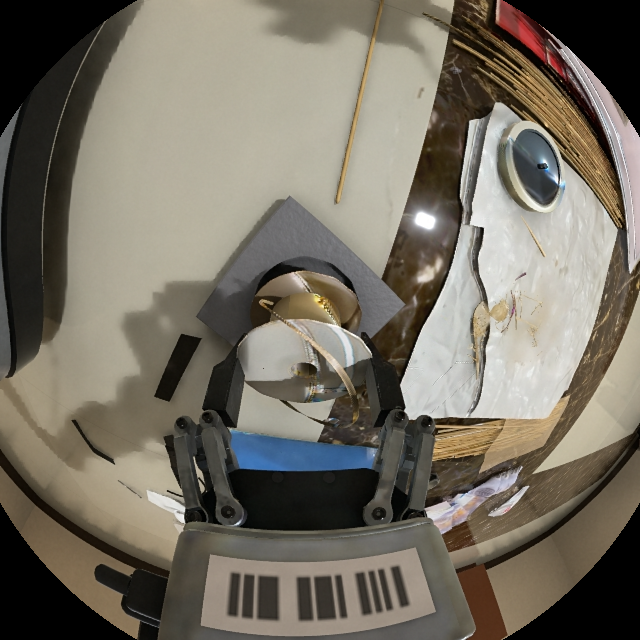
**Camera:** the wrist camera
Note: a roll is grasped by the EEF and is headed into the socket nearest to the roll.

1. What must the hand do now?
Swing the roll's tail end 20° toward the viewer, pivoting on its leading end. Then guide it straight in.
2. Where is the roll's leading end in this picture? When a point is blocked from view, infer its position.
(305,319)
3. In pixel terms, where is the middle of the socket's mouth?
(305,310)
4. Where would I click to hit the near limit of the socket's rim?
(308,256)
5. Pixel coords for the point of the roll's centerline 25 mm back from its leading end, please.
(305,346)
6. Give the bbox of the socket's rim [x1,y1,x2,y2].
[251, 257, 359, 357]
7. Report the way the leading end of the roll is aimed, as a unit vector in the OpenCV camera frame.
[-0.02, -0.68, 0.74]
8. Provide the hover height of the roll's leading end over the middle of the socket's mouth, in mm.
14.7
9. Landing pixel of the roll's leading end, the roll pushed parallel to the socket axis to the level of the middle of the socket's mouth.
(306,311)
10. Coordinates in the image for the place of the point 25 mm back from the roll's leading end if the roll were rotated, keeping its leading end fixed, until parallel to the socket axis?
(305,335)
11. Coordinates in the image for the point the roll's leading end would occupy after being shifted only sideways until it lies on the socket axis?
(304,318)
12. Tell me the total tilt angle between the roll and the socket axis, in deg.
20
